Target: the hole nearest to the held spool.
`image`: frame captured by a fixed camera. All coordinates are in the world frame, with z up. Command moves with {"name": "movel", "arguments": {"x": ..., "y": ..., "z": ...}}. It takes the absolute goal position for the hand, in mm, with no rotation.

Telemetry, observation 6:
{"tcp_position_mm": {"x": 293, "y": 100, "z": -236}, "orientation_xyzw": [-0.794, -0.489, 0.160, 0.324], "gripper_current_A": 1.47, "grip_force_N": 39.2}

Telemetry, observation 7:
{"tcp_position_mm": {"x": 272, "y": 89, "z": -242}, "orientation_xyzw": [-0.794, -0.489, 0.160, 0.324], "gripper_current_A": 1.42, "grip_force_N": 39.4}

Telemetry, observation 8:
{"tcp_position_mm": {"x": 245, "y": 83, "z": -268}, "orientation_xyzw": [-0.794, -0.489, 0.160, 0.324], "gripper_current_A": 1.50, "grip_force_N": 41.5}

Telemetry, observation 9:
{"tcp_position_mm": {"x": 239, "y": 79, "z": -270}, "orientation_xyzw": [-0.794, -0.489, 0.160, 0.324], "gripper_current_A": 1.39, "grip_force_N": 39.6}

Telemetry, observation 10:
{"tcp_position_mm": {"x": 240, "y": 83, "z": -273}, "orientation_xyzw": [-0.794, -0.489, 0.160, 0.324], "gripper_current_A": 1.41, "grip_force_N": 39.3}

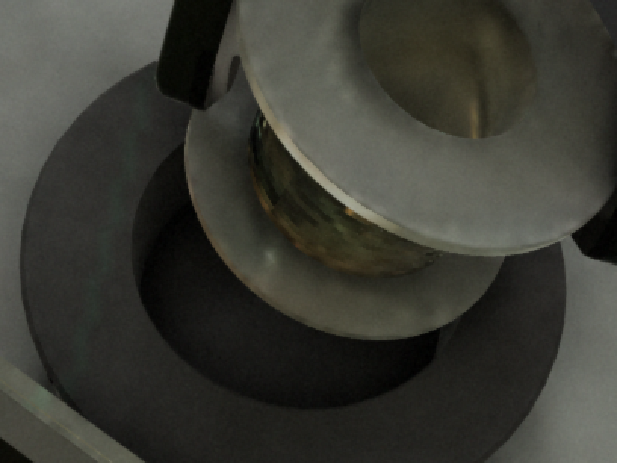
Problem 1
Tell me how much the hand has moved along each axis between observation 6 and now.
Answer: {"x": -53, "y": -17, "z": -37}
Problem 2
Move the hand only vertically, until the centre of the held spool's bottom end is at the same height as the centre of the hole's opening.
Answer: {"name": "movel", "arguments": {"x": 240, "y": 83, "z": -281}}
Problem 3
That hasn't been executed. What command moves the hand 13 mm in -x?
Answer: {"name": "movel", "arguments": {"x": 227, "y": 83, "z": -273}}
